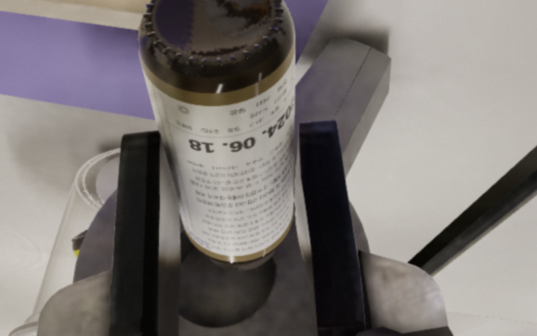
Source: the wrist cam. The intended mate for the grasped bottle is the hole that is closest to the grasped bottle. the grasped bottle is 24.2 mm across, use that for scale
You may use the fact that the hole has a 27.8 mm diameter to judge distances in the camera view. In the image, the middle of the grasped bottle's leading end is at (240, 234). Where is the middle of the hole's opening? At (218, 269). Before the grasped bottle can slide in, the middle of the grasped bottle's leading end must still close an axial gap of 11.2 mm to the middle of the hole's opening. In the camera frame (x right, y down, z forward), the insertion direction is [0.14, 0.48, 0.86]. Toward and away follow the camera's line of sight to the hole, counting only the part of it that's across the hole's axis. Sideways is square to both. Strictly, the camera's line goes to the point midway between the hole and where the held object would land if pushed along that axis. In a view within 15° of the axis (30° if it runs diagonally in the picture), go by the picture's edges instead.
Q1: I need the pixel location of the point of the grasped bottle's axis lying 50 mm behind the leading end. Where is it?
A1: (223, 97)

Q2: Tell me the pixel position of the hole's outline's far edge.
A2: (198, 221)

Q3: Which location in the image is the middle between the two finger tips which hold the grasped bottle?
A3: (230, 154)

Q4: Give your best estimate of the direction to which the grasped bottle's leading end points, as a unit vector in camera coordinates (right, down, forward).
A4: [0.05, 0.56, 0.82]

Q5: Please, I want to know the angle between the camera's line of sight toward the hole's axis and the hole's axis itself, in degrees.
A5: 21.8 degrees

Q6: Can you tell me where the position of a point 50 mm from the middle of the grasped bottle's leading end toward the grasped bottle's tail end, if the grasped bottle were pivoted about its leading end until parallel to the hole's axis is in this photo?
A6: (198, 120)

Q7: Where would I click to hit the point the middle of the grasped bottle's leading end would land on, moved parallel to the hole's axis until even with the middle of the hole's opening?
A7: (246, 251)

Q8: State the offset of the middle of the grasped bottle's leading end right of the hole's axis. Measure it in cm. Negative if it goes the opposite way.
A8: 0.80

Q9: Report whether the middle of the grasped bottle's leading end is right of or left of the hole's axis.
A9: right

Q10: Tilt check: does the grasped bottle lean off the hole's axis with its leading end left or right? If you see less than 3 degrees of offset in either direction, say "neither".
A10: left

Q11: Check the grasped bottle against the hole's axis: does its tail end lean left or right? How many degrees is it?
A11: right, 6.3 degrees

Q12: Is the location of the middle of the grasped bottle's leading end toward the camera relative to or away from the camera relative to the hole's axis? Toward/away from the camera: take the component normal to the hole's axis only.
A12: away

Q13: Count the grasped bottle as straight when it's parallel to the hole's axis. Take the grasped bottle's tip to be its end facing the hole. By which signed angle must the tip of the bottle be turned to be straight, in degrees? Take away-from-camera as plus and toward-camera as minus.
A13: +2.8°

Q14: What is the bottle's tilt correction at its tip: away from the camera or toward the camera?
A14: The tip needs 2.8° away from the camera.
